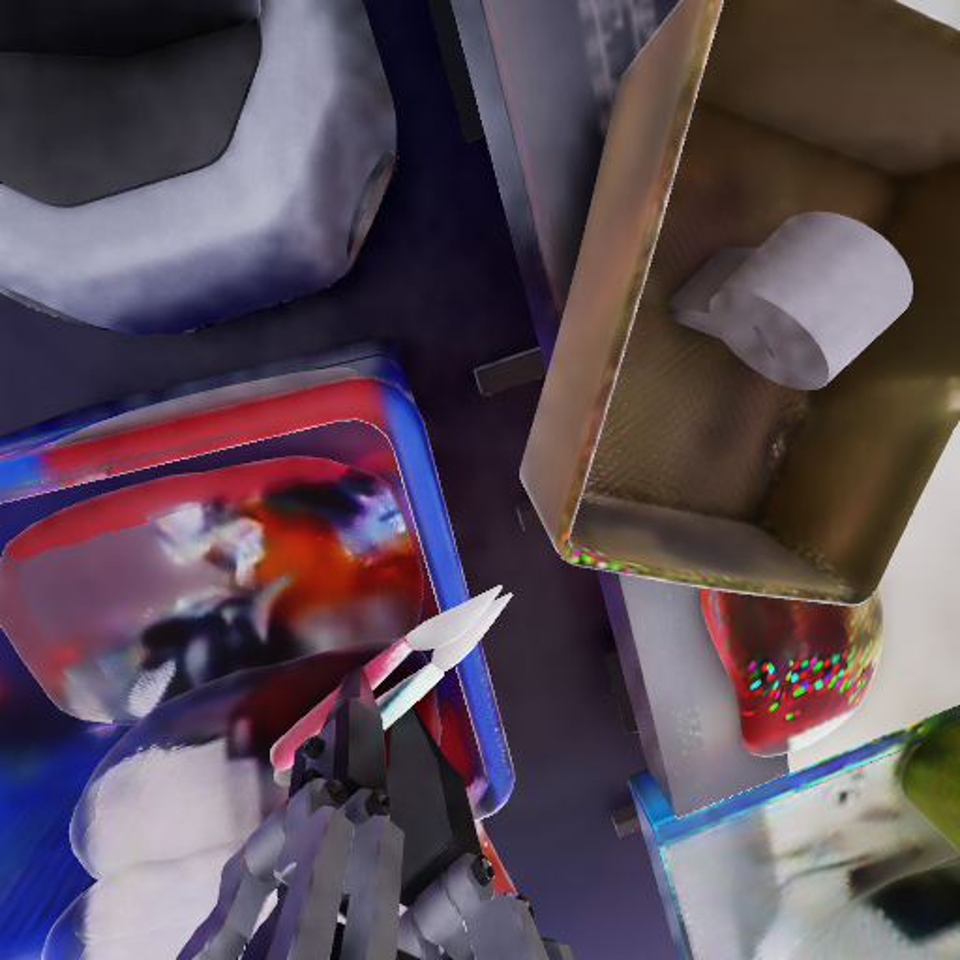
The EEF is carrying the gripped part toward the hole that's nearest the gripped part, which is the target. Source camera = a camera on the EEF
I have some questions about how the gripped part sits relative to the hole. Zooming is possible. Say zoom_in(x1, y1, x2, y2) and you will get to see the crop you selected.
zoom_in(240, 240, 810, 810)
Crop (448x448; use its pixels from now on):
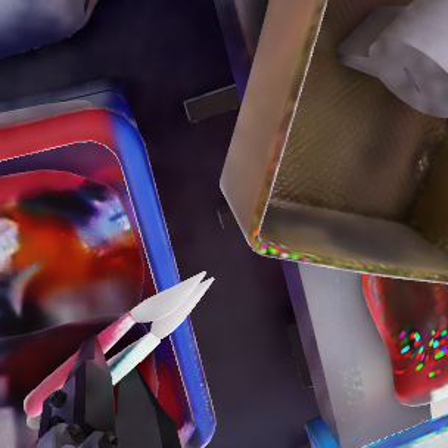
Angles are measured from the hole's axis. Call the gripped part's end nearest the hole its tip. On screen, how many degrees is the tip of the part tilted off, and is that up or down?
4.1°, down
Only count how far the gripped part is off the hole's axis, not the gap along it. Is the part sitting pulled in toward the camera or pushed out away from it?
Pushed out away from the camera, 4.6 mm.
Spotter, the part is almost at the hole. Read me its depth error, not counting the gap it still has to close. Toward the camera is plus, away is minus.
-4.6 mm
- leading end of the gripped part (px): (209, 274)
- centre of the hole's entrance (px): (412, 80)
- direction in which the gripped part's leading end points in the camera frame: [0.74, -0.66, -0.13]
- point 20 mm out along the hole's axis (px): (371, 119)
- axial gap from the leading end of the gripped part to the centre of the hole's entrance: 106.5 mm
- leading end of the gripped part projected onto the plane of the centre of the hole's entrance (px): (407, 83)
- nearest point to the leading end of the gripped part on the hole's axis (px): (208, 277)
